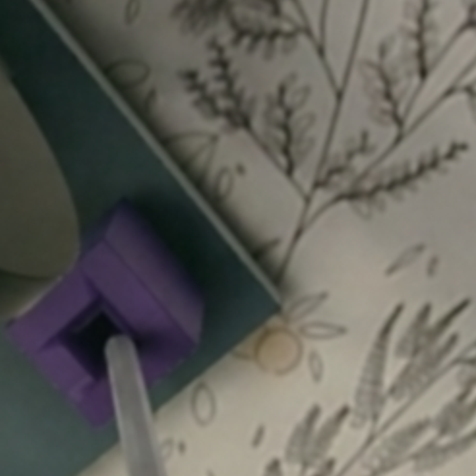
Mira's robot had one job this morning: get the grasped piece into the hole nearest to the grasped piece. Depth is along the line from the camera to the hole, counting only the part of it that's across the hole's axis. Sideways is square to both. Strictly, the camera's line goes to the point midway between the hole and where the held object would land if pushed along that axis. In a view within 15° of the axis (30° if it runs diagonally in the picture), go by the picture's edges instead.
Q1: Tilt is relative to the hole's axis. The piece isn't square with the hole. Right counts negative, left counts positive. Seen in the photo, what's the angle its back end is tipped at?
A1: -9°
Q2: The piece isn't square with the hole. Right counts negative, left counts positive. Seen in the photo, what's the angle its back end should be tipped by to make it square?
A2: 9°
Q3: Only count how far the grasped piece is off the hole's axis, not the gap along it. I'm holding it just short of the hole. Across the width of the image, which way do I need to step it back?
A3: To the left.
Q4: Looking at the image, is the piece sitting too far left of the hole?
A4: No
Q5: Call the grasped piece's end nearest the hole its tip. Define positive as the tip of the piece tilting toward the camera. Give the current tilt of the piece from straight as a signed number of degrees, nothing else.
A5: -5
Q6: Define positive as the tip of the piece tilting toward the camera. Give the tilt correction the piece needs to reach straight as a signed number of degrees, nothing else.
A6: 5
